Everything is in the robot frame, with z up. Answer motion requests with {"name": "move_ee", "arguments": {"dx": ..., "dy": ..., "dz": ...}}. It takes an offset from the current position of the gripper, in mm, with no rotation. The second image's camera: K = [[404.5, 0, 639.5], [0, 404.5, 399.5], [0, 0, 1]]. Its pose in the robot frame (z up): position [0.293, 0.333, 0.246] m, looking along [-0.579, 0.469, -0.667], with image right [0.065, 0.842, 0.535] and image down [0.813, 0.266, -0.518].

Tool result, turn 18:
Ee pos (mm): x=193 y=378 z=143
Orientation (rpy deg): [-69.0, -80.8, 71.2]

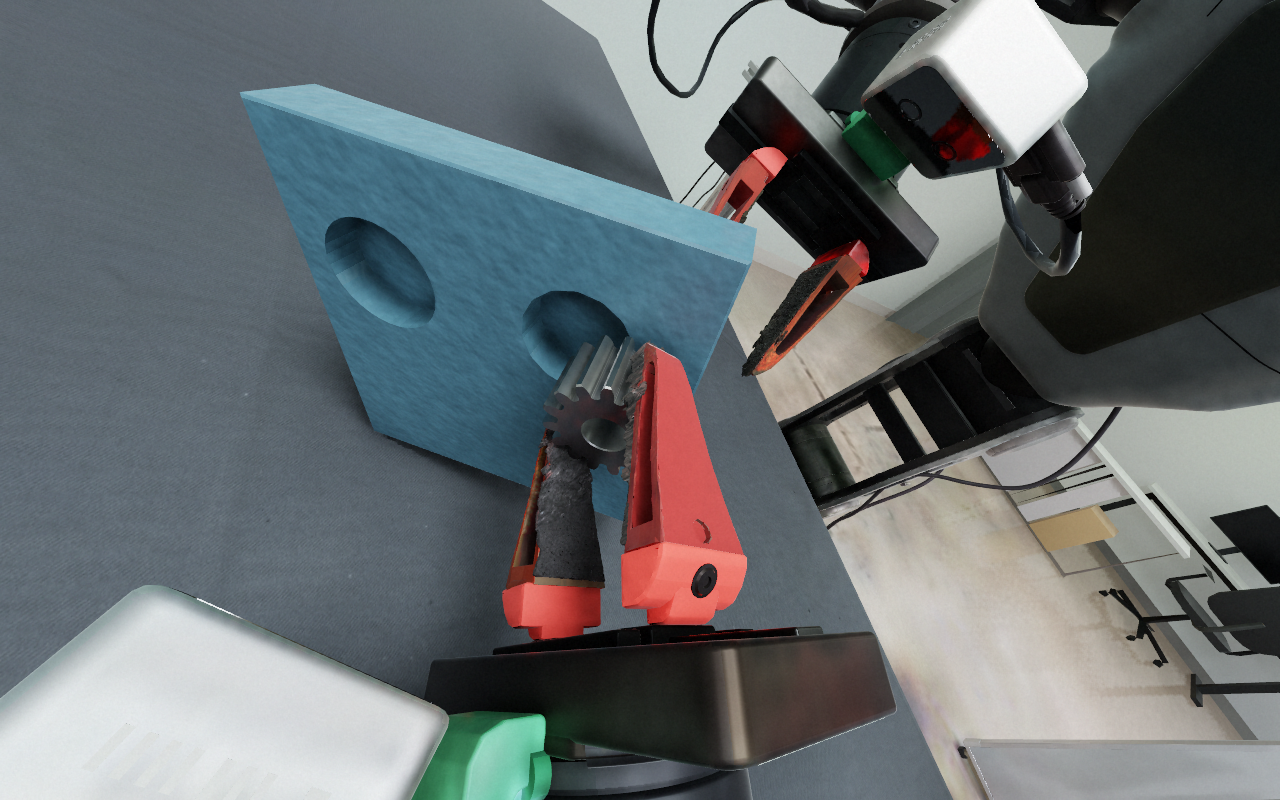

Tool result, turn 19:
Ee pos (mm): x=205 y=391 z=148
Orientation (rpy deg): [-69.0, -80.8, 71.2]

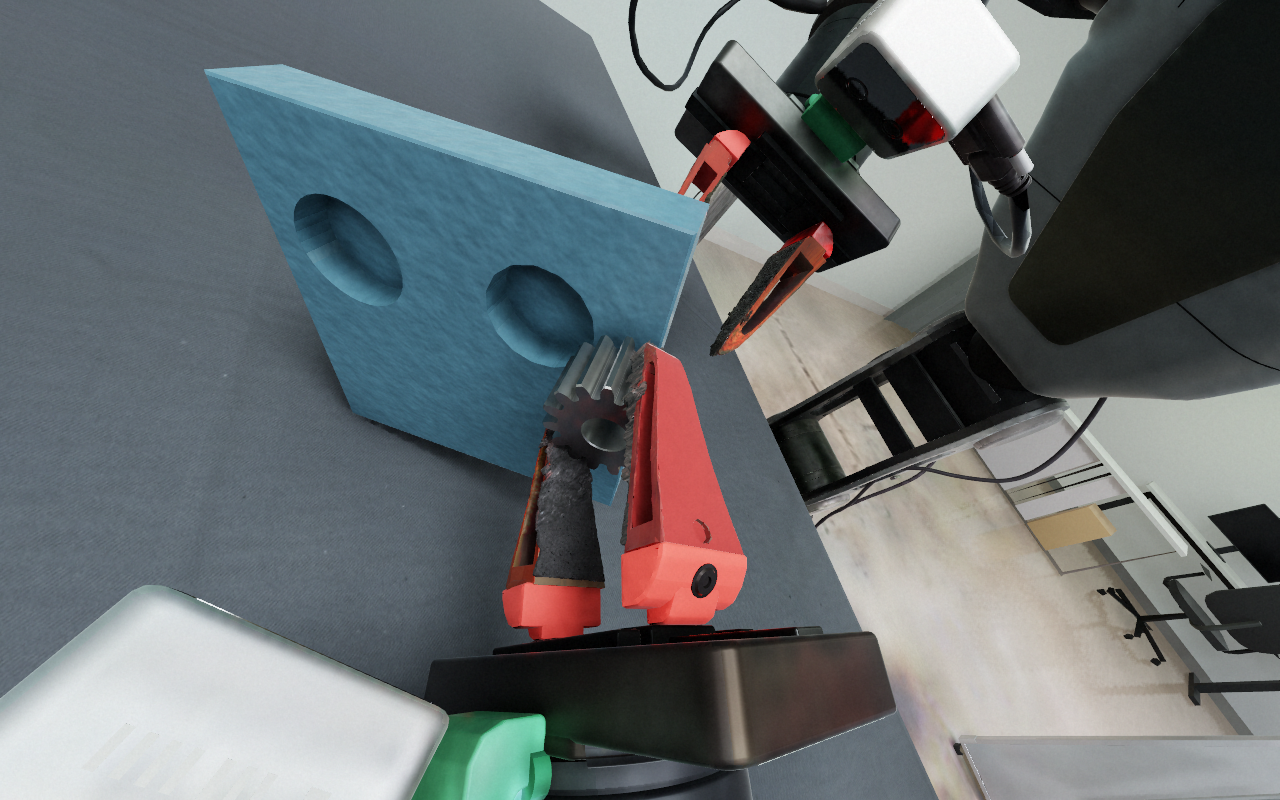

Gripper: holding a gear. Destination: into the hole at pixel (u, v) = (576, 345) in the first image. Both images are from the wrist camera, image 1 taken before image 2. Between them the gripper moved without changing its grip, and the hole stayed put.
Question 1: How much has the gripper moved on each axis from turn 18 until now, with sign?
x=12 y=13 z=5
